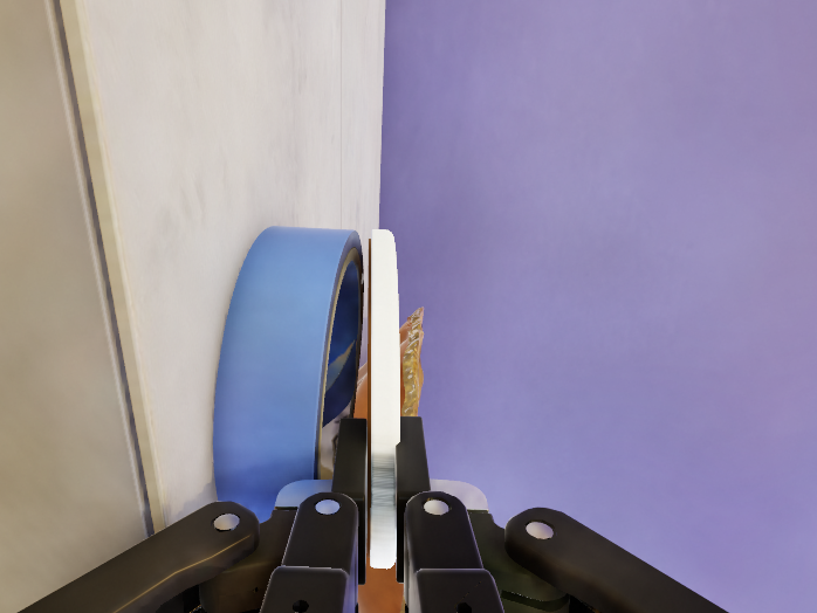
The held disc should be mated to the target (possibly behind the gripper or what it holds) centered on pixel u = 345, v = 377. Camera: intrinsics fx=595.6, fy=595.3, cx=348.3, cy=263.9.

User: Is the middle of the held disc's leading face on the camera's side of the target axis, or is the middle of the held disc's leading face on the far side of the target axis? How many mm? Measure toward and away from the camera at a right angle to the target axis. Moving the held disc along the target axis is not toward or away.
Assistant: Unclear from this view: somewhere between 4.0 mm to the far side and 17.0 mm to the far side. I'd look again from closer, or from another side.
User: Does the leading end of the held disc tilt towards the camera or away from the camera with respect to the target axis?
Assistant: towards
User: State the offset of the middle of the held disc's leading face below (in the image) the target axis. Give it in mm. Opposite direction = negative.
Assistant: 2.8
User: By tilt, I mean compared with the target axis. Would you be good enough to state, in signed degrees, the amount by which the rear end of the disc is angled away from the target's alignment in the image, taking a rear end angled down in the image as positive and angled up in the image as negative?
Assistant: -5°
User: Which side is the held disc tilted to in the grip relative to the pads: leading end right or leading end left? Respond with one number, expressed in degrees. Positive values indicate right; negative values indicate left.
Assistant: -89
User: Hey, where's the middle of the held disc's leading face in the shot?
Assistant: (367, 389)
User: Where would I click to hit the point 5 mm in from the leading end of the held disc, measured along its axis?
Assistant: (383, 389)
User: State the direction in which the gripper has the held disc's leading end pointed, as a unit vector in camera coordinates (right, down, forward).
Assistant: [-1.00, 0.00, 0.03]
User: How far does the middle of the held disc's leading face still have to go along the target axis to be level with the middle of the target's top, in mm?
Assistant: 6.6 mm
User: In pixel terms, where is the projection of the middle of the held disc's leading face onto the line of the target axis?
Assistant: (366, 379)
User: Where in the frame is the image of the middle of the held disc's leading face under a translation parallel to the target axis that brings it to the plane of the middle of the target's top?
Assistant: (347, 387)
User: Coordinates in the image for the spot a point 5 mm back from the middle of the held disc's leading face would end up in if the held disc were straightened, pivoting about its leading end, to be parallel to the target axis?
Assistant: (383, 390)
